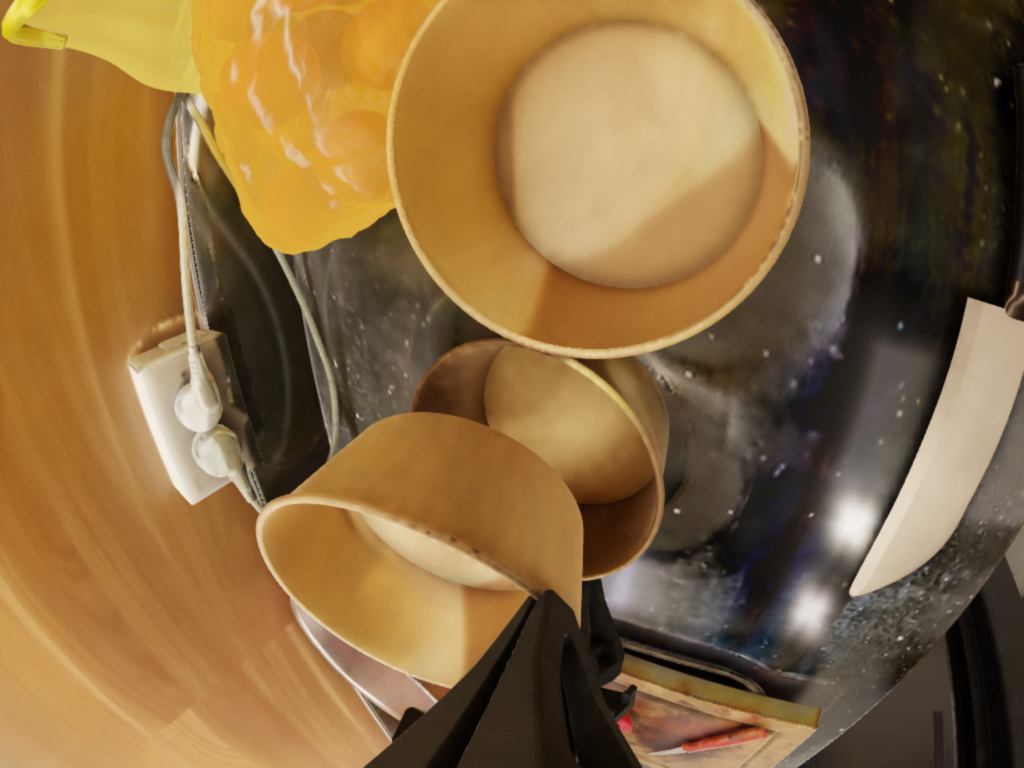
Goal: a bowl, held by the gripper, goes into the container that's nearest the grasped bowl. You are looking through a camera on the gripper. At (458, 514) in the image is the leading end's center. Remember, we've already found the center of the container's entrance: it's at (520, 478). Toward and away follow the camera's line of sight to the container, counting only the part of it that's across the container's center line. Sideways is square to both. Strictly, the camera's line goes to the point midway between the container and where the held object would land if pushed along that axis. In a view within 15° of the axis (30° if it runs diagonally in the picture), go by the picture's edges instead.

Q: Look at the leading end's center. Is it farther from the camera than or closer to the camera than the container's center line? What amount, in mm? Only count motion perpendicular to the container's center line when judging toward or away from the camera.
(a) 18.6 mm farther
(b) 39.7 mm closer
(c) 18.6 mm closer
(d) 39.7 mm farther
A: a

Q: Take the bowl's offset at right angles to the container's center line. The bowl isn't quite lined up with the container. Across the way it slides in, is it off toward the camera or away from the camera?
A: away

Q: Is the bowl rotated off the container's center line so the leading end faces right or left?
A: left

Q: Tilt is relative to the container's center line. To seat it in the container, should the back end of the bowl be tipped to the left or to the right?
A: left

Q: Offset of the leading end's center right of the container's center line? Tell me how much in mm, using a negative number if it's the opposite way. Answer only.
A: -9.9

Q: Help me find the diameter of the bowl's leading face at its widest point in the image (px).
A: 249 px

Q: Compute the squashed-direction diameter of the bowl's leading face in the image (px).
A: 153 px

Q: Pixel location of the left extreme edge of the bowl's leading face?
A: (353, 446)

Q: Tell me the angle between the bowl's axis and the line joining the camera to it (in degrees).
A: 53.0 deg

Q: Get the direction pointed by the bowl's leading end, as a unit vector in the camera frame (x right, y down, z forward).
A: [0.26, -0.51, 0.82]

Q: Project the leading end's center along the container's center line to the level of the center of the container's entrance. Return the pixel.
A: (489, 482)
